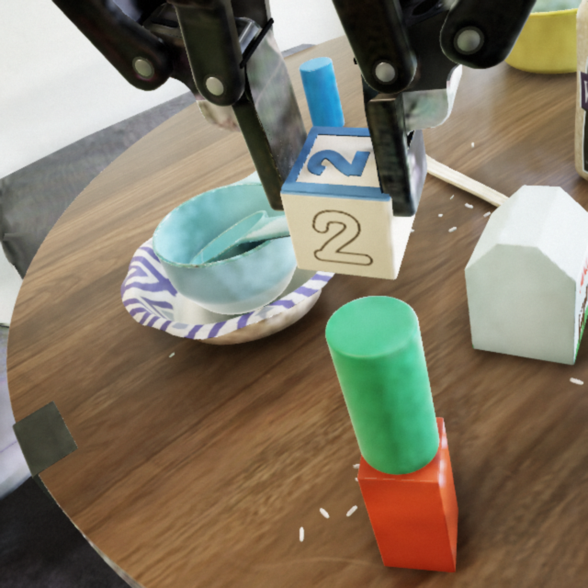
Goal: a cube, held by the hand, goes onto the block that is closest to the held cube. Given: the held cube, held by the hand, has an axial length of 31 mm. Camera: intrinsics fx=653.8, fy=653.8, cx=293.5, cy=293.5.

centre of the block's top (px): (370, 323)
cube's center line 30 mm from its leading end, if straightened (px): (338, 154)
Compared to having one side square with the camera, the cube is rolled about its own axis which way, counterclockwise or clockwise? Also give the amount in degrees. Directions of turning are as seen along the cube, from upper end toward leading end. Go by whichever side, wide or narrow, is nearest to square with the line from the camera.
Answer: clockwise, 20°
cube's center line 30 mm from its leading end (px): (347, 162)
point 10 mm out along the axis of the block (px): (364, 299)
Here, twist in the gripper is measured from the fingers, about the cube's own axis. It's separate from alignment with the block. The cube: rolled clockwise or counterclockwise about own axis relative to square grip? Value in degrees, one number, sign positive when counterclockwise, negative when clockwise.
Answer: 2
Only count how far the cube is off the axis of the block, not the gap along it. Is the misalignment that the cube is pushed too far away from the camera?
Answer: Yes
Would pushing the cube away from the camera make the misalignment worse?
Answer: Yes
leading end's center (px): (358, 240)
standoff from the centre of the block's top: 19.6 mm
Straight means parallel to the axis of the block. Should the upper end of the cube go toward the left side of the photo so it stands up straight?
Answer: Yes
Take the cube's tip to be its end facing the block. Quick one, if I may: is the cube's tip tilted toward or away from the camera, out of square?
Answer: Away
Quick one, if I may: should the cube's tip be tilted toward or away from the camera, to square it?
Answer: Toward
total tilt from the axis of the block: 10°
